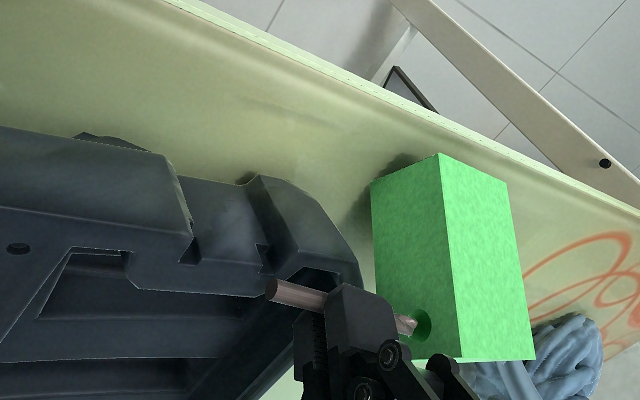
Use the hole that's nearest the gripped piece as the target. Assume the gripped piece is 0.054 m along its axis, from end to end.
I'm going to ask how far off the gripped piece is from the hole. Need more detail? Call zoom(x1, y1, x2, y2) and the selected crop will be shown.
zoom(360, 280, 460, 380)
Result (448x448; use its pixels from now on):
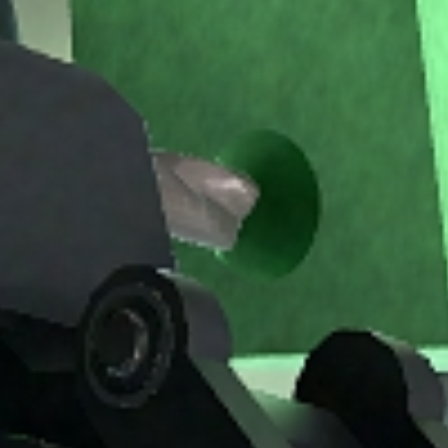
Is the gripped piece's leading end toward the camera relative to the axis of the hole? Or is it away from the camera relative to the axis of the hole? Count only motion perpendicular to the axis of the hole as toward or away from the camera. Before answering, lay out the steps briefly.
Leading end at (245, 212), hole at (260, 205)
Gap along the axis ≈ 5.1 mm
Pushed straight in, it lands at (291, 216)
Its miss has a component of 31.3 px toward the camera
Scale that way ≈ 11.34 px/mm
Offset = 31.3 / 11.34 = 2.8 mm
Answer: toward
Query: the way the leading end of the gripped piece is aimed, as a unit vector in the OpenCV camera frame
[0.77, 0.33, 0.55]
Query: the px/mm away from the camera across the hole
11.2
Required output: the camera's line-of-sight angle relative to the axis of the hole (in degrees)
38°
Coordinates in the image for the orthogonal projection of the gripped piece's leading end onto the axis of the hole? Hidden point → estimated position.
(214, 201)
